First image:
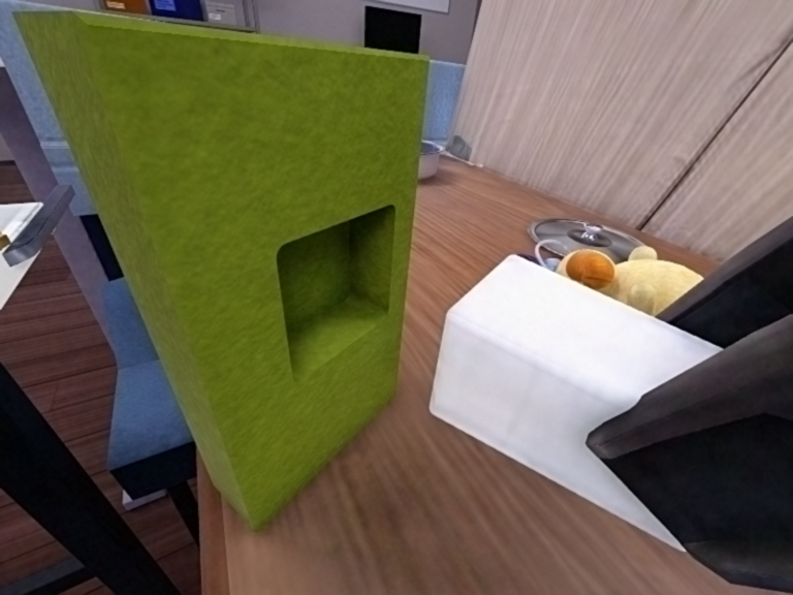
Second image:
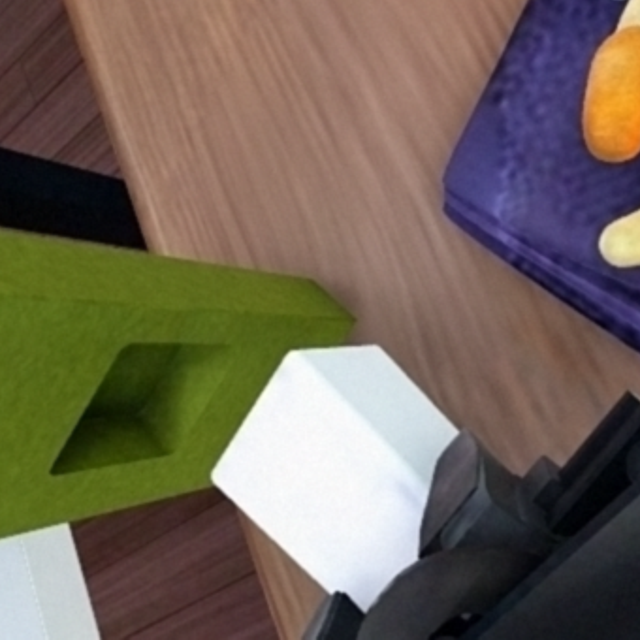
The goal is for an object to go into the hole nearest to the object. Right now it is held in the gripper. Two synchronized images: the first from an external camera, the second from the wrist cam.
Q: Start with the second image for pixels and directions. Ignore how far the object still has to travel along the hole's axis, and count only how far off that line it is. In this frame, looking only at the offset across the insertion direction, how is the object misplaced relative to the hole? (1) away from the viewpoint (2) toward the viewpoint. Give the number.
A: 2
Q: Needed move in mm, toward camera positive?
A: -1.7 mm
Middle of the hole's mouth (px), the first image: [346, 291]
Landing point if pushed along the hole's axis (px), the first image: [394, 294]
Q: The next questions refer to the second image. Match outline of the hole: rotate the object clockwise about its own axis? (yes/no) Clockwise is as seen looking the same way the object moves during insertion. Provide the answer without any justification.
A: Yes
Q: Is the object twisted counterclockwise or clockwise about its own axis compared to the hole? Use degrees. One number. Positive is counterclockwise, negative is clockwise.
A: 2
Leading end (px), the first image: [468, 330]
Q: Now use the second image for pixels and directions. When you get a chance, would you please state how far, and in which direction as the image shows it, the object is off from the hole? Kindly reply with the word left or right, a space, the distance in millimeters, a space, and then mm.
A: right 22.3 mm
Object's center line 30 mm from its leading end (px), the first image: [590, 391]
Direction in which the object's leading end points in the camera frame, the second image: [-0.71, -0.60, 0.36]
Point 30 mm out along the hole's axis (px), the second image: [234, 499]
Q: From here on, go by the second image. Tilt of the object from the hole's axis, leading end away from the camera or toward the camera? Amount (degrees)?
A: Toward, 1°
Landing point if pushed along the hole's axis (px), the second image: [229, 336]
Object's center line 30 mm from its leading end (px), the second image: [392, 502]
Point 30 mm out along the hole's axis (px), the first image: [457, 349]
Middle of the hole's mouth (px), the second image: [152, 405]
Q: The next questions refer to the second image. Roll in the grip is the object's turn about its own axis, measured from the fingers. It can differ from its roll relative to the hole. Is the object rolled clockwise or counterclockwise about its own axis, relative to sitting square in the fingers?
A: Counterclockwise
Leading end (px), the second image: [297, 404]
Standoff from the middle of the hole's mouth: 24.4 mm
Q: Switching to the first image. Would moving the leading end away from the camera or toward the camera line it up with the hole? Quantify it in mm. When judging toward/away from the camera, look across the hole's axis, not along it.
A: Toward, 21.9 mm
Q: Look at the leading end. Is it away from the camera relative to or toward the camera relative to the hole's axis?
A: Away
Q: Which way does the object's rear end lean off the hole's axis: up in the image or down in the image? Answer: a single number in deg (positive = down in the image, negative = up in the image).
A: 1
